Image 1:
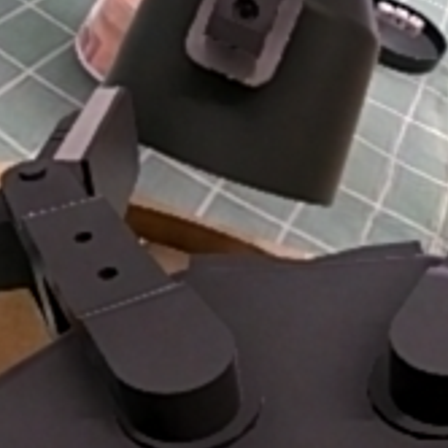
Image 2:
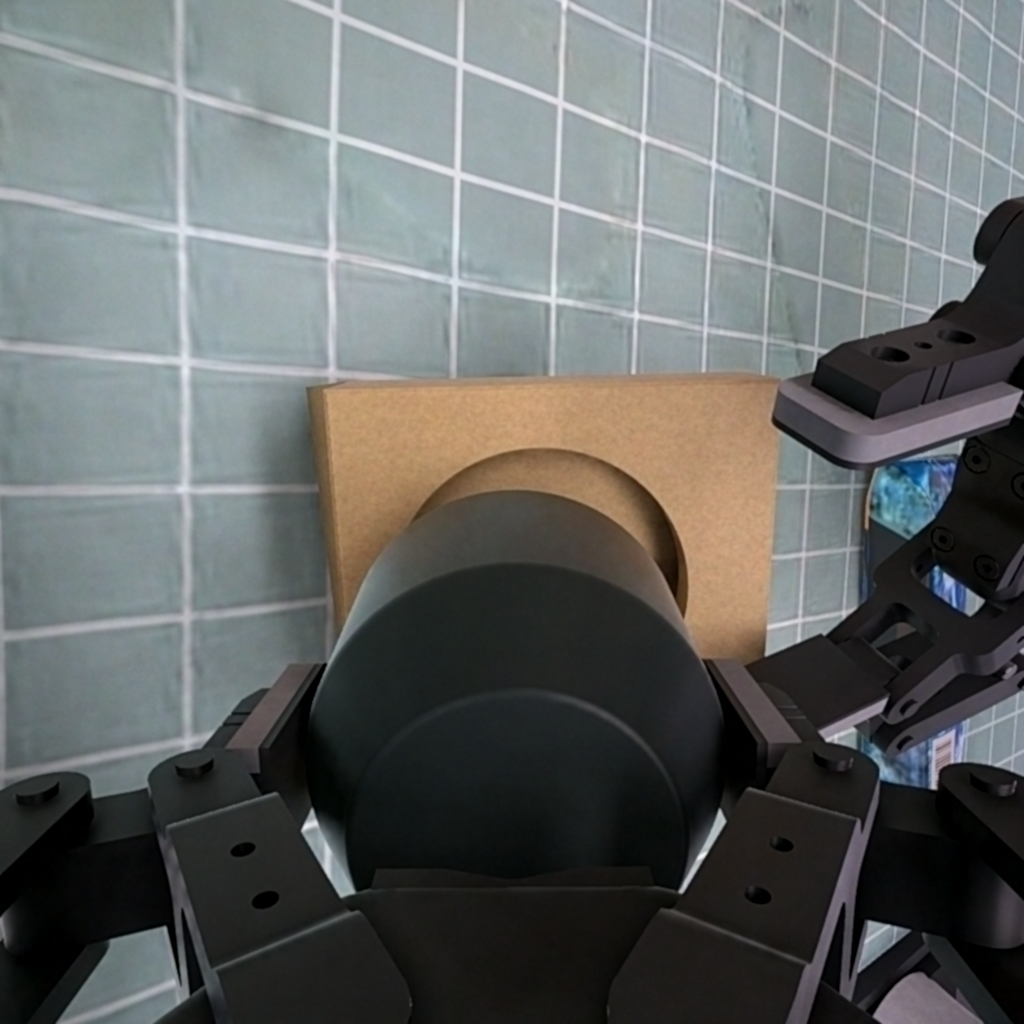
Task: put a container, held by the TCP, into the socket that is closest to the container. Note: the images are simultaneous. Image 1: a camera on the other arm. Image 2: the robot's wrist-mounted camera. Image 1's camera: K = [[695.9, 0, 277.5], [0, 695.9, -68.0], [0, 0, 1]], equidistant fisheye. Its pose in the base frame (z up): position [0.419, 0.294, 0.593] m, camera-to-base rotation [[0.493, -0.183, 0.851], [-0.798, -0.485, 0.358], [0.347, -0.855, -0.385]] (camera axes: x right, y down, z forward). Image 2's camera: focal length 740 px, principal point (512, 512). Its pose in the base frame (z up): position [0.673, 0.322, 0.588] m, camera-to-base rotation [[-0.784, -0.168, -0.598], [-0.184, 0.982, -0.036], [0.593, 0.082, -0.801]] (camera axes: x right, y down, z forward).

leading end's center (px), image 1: (210, 159)
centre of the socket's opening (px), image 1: (194, 247)
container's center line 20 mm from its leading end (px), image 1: (234, 97)
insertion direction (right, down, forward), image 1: [-0.33, 0.91, -0.25]
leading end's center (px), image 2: (514, 651)
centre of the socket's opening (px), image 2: (540, 594)
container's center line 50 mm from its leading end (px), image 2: (516, 773)
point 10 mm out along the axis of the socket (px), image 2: (542, 608)
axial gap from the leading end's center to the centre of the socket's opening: 25.3 mm
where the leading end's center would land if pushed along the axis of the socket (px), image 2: (514, 611)
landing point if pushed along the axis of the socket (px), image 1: (182, 237)
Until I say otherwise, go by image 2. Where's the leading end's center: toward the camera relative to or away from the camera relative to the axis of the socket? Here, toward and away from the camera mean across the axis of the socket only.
away
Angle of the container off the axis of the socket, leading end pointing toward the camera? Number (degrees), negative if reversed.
-1
